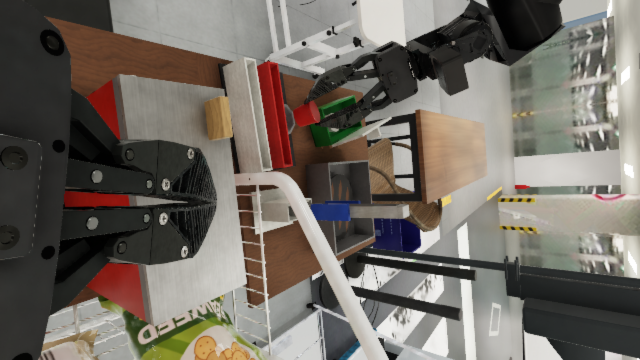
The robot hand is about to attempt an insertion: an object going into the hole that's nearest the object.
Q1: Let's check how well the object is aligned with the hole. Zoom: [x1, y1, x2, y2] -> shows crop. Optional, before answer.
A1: [250, 60, 350, 160]
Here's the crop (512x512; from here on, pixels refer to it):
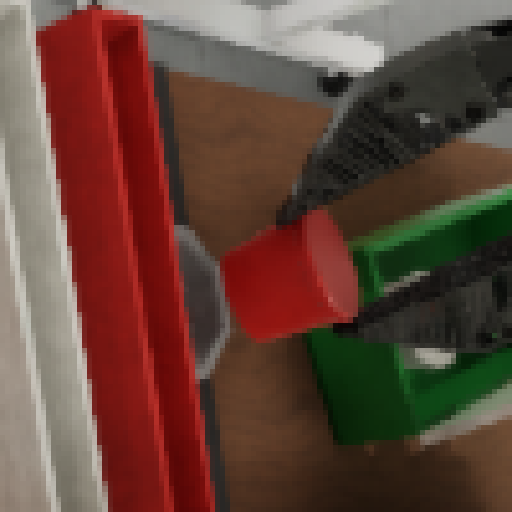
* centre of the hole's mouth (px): (175, 302)
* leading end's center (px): (245, 297)
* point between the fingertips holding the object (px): (300, 278)
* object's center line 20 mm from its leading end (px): (296, 276)
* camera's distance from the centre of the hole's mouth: 55.9 cm
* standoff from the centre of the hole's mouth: 30.8 mm
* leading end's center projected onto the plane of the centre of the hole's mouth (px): (181, 311)
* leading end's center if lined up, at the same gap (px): (239, 287)
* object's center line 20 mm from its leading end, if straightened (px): (290, 286)
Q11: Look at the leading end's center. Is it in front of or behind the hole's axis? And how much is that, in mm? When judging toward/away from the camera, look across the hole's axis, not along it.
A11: Unclear from this view: probably between 6.0 mm in front and 6.0 mm behind. I'd look again from closer, or from another side.
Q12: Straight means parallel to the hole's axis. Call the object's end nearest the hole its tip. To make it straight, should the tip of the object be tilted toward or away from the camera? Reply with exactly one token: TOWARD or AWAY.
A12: AWAY
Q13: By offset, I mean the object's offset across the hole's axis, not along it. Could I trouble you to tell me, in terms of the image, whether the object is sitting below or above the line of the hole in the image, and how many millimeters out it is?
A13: Below, 3.5 mm
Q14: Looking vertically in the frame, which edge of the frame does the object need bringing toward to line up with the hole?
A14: The top edge
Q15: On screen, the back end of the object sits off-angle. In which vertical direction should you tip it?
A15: Down
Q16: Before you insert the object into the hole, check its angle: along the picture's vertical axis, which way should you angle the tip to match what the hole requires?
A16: Up
